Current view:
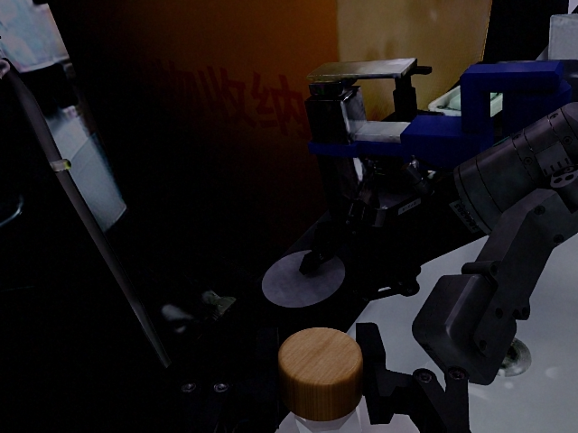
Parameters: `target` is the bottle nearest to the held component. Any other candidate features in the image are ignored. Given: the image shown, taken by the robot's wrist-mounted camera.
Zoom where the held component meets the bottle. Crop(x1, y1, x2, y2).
crop(250, 293, 390, 433)
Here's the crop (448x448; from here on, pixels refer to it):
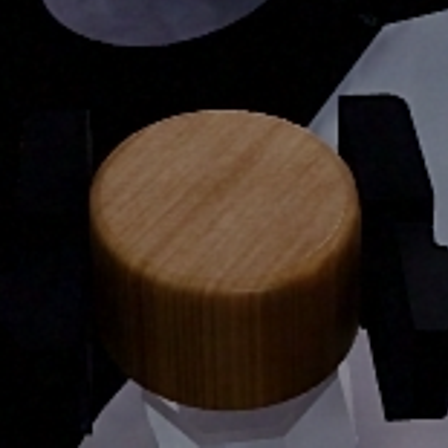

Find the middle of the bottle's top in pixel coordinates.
(237, 350)

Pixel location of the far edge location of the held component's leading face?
(195, 217)

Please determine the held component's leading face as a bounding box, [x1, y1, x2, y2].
[94, 215, 359, 414]

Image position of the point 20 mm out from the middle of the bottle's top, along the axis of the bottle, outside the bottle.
(202, 238)

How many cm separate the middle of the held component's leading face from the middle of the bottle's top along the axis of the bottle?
0.8 cm

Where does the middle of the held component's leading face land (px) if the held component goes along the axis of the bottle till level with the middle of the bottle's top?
(240, 351)

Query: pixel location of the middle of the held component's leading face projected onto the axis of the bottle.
(223, 305)

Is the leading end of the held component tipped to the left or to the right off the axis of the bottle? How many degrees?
left, 12°

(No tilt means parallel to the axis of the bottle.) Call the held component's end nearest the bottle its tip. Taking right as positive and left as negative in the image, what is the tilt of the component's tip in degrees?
-12°

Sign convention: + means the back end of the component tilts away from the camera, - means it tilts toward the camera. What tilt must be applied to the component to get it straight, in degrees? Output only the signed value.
-6

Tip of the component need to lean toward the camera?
No
